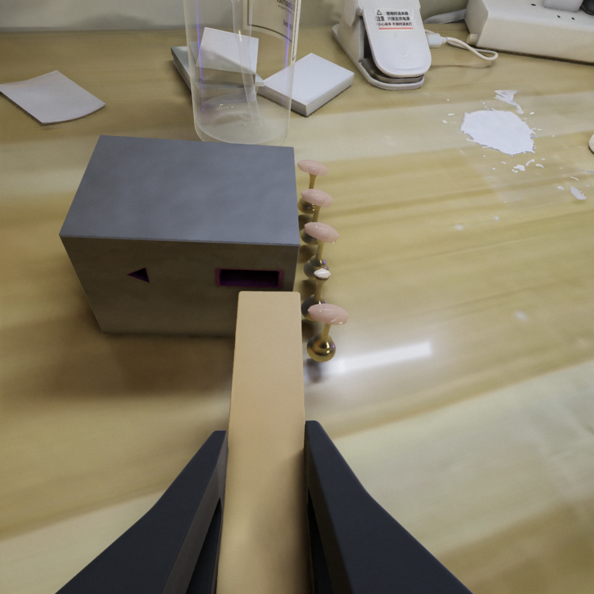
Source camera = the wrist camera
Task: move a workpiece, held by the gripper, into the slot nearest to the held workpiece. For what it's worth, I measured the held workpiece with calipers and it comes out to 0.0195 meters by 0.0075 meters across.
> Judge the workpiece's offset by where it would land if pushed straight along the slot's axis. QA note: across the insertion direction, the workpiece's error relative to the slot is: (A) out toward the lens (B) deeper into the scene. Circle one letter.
A

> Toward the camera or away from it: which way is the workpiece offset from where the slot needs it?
Toward

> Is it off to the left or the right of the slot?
right

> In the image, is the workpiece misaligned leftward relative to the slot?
No

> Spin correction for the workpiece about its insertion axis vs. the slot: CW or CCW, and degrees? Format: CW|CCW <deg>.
CW 3

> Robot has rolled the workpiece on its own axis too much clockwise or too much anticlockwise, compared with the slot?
anticlockwise

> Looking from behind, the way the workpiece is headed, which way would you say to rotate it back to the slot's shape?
Clockwise.
